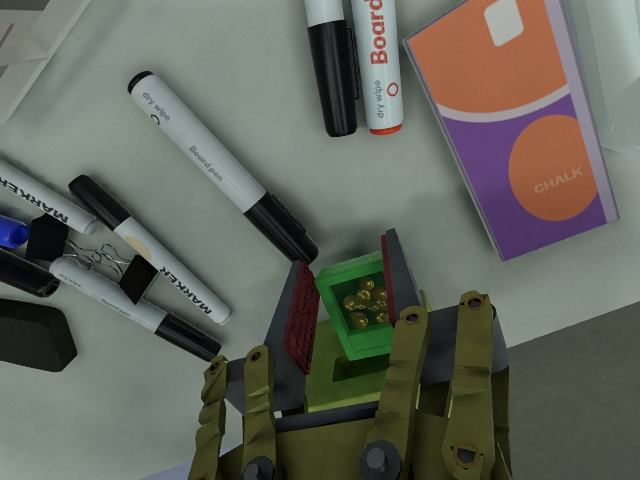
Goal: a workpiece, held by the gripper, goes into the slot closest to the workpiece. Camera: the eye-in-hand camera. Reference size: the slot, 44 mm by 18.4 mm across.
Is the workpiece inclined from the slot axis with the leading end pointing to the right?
no
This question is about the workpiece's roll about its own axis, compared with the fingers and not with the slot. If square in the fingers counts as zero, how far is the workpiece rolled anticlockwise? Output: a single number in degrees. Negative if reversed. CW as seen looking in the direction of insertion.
0
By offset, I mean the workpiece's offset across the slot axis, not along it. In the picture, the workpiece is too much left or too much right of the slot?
Too much right
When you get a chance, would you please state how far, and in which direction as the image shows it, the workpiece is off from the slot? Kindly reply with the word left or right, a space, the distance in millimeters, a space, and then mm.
right 13.5 mm
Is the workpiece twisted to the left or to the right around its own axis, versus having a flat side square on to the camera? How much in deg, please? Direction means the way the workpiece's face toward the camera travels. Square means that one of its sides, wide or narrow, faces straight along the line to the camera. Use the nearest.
left, 15 degrees
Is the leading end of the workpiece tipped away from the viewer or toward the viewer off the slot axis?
toward
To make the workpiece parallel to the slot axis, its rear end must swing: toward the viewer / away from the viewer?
toward
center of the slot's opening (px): [367, 361]
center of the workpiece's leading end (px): [385, 345]
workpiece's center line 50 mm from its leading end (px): [354, 269]
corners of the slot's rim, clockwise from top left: [335, 357], [402, 339], [404, 365], [332, 382]
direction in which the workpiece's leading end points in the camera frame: [0.38, 0.90, 0.23]
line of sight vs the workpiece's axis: 57 degrees
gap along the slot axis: 2.5 mm
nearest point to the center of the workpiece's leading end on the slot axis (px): [365, 358]
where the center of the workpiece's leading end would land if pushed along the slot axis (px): [387, 348]
